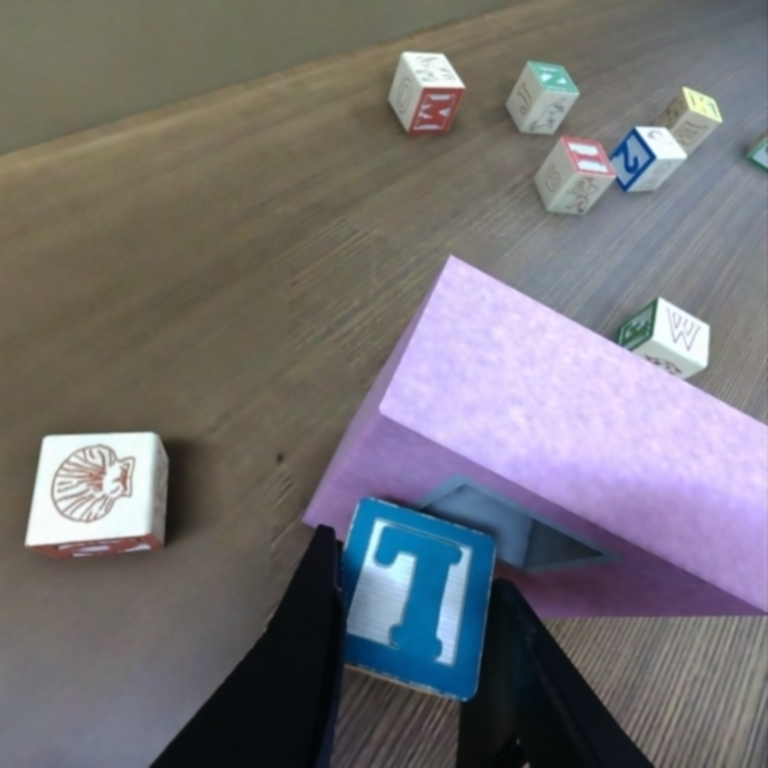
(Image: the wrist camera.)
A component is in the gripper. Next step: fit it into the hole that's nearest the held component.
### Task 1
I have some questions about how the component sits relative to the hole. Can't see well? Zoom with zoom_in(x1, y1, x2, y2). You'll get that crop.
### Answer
zoom_in(240, 308, 700, 768)
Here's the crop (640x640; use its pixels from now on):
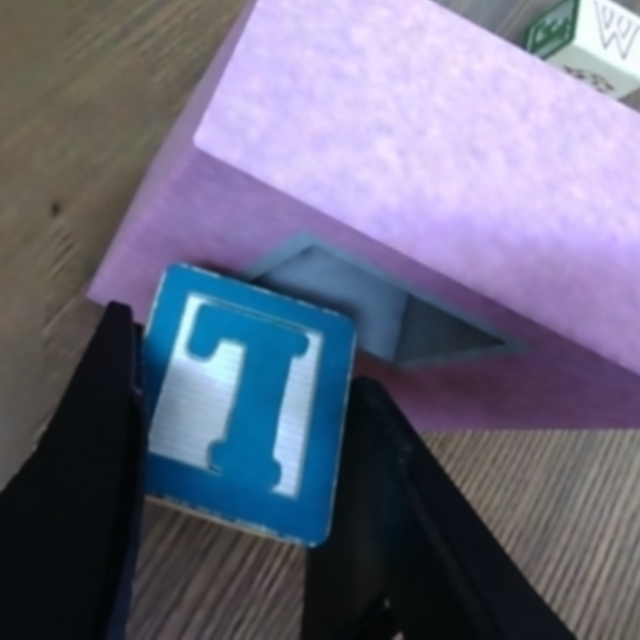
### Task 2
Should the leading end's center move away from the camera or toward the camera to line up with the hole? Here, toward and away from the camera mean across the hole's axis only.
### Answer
Toward
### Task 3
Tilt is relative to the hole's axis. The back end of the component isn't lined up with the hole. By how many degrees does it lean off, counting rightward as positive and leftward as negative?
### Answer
+7°
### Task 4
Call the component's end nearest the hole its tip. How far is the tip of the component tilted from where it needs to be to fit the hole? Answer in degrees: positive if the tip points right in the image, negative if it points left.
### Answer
-7°
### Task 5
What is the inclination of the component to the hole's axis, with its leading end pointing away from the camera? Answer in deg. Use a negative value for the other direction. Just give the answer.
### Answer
0
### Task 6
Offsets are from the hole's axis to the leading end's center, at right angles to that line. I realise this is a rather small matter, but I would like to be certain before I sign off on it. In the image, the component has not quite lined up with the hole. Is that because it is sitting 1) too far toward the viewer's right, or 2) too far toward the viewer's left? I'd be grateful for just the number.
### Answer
2
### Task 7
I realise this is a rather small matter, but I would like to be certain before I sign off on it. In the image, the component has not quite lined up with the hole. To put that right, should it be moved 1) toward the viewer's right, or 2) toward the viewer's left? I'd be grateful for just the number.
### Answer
1
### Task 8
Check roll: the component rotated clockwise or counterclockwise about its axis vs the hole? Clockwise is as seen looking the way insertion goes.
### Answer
Counterclockwise
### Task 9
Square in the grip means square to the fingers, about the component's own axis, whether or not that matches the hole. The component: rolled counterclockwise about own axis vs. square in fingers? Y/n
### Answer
Yes
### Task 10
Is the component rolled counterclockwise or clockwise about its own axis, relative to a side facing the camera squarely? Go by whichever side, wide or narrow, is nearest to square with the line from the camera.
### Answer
Clockwise
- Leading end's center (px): [243, 311]
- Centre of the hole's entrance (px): [358, 311]
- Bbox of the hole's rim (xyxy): [239, 243, 508, 363]
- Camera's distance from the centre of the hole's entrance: 11.2 cm
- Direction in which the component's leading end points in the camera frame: [0.26, -0.81, 0.53]
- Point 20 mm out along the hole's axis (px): [323, 441]
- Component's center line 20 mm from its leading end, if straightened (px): [199, 432]
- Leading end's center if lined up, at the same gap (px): [350, 339]
